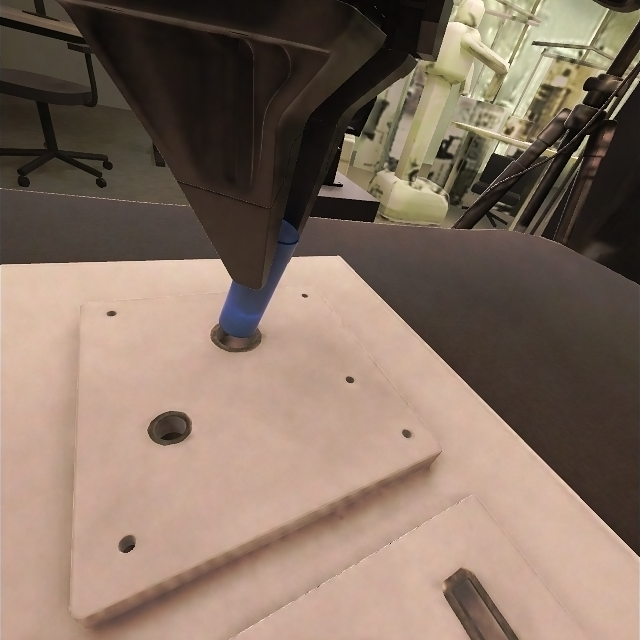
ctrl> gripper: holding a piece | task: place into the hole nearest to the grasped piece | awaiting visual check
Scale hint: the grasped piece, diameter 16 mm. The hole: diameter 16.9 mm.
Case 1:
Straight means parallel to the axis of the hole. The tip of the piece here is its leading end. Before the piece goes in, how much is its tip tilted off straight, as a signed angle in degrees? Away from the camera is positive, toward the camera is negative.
+8°

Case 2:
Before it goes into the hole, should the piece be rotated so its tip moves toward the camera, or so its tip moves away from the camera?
It should be rotated so its tip moves toward the camera.

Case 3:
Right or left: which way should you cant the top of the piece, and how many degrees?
Left, 11 degrees

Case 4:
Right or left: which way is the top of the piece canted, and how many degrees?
Right, 11 degrees

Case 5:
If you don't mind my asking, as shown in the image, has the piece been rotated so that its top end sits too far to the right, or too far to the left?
Its top end sits 11° too far to the right.
